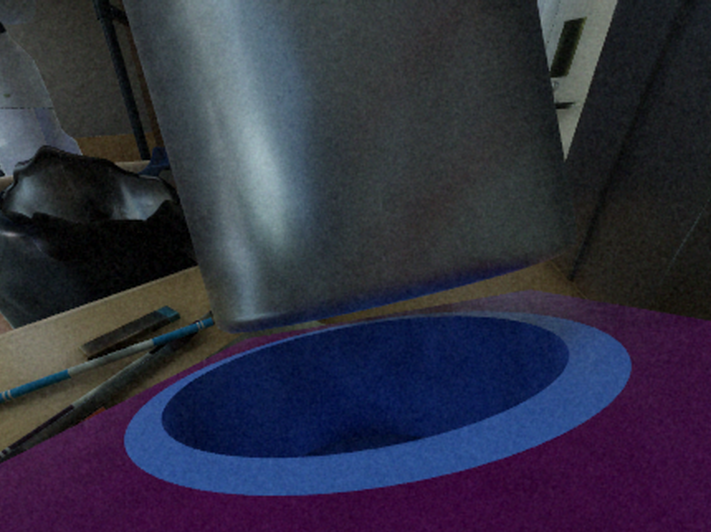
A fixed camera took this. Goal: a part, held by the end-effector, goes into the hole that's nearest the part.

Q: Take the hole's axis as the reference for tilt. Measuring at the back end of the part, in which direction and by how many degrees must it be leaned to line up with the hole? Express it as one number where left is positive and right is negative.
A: -2.0°

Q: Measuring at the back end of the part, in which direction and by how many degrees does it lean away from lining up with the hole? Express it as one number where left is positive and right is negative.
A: +2.0°

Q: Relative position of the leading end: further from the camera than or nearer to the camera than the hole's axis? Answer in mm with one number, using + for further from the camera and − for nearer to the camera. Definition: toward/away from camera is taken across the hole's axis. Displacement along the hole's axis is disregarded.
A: 8.7

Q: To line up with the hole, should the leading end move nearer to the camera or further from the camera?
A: nearer

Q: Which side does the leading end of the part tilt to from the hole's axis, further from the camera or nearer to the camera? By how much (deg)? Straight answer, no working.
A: nearer, 1.4 deg

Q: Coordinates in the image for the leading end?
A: (371, 294)

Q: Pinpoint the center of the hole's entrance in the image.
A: (341, 356)

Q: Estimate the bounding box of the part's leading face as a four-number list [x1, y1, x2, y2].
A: [220, 249, 577, 336]

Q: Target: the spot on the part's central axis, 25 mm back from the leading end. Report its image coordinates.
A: (347, 189)

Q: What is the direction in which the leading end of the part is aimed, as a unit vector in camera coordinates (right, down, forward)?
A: [0.25, 0.97, 0.07]

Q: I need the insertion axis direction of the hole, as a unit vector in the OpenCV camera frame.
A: [0.22, 0.97, 0.10]

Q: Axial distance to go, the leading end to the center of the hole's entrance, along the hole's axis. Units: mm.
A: 11.4 mm

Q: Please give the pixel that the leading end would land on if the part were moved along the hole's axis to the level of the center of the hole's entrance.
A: (381, 340)

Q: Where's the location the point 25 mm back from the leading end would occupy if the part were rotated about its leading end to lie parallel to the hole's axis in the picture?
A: (350, 187)
